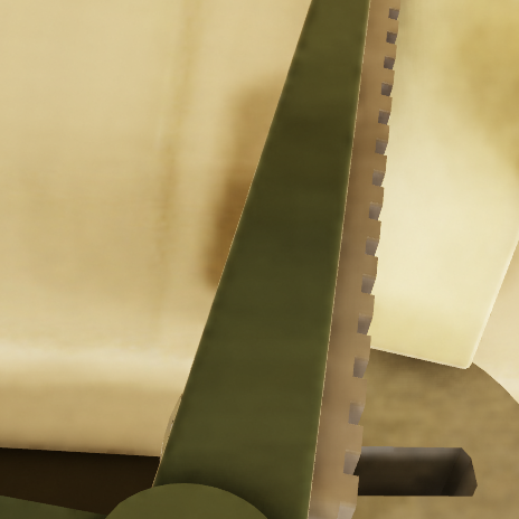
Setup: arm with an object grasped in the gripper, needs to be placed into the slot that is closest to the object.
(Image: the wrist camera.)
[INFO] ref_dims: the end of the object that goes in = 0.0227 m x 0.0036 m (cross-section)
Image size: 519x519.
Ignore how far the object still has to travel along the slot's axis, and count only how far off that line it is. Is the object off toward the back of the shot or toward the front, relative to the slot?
Toward the back

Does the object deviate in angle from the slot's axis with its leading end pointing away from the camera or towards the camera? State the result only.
towards

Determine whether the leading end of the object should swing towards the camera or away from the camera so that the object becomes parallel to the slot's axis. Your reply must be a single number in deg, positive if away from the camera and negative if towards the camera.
+10

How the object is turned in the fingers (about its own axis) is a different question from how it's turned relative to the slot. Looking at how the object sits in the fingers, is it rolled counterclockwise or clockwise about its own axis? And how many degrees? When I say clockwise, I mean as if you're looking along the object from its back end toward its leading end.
1° clockwise

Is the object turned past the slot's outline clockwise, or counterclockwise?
clockwise

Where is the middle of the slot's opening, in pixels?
[369, 470]

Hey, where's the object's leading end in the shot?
[383, 346]

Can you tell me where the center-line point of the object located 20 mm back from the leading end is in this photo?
[425, 216]

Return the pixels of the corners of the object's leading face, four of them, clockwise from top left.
[297, 319], [468, 356], [469, 374], [295, 336]

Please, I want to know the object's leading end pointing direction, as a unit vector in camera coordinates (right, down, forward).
[-0.26, 0.79, 0.55]

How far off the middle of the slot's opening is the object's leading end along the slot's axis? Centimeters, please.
0.22 cm

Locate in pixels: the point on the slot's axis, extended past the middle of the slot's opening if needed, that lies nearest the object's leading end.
[373, 460]

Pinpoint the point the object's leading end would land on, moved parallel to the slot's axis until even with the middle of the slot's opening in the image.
[379, 357]
